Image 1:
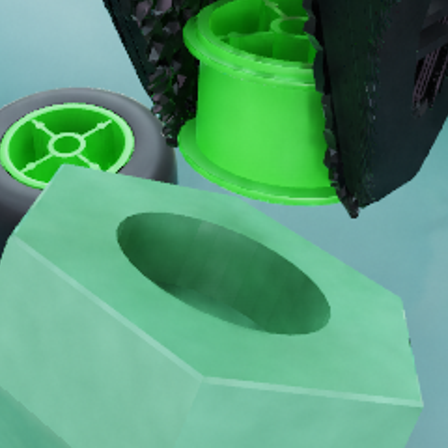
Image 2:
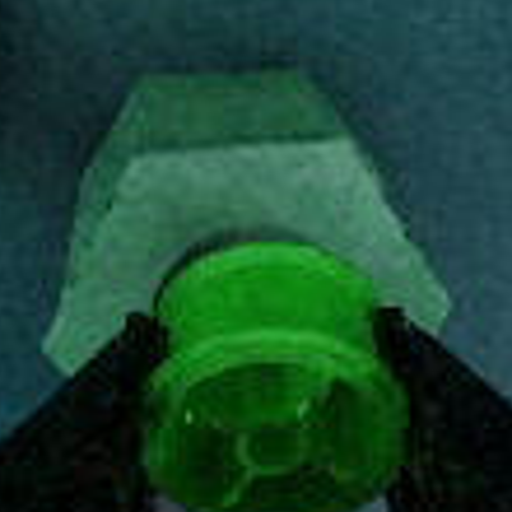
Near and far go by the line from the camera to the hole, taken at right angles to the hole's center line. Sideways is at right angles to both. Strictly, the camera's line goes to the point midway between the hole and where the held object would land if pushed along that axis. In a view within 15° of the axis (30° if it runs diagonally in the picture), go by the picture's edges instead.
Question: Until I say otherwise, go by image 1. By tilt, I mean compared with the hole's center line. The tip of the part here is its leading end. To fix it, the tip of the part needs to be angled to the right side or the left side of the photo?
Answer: It needs to be angled to the left side.

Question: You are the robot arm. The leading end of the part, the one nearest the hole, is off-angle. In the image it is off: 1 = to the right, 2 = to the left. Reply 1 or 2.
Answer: 1

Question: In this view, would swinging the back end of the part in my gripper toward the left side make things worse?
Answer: Yes

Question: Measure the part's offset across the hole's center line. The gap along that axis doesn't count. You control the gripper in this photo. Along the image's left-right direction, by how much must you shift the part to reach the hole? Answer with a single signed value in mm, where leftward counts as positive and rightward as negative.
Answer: +2.4 mm

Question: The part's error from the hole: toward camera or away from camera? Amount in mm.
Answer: Away from camera, 4.4 mm.

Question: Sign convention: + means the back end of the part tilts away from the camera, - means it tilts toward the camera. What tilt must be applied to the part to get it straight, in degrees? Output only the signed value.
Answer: +13

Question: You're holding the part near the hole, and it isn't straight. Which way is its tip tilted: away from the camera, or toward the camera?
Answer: away

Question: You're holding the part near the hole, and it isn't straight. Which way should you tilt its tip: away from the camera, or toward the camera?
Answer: toward
